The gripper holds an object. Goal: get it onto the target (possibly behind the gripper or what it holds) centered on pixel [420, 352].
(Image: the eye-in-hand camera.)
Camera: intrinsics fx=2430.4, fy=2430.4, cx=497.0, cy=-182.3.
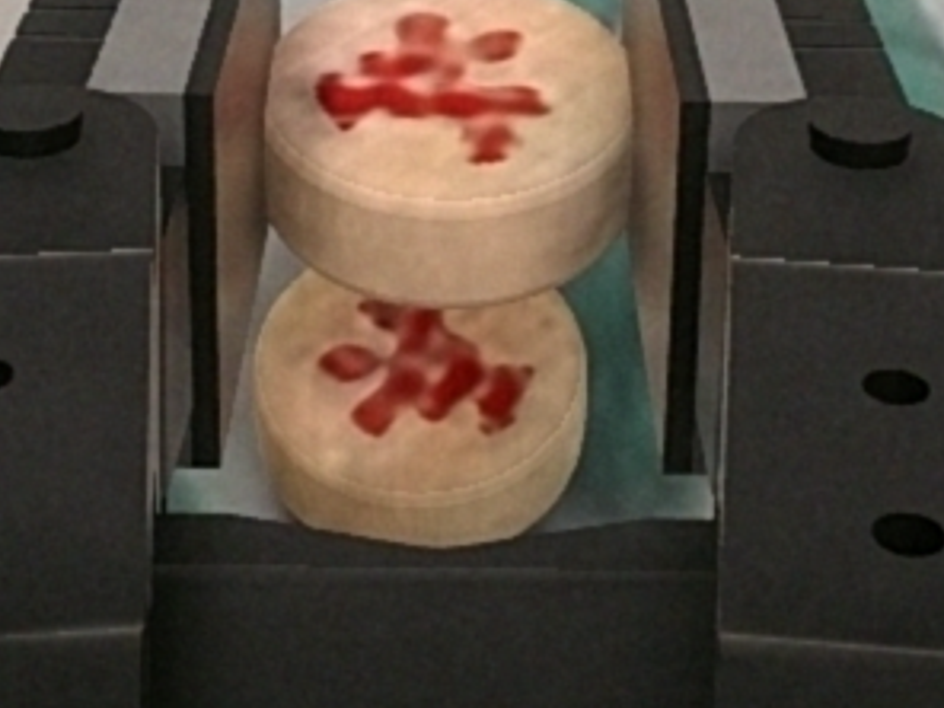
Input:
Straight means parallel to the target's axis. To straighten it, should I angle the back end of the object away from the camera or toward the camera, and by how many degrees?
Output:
Toward the camera, 9 degrees
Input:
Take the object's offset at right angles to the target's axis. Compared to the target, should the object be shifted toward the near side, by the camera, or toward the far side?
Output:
Toward the far side, 5.6 mm.
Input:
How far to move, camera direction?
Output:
5.6 mm away from the camera.
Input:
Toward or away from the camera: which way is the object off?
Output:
Toward the camera
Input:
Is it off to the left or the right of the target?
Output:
right
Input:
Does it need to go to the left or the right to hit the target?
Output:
left
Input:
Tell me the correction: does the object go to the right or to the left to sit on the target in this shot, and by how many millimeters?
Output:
To the left, 2.0 millimeters
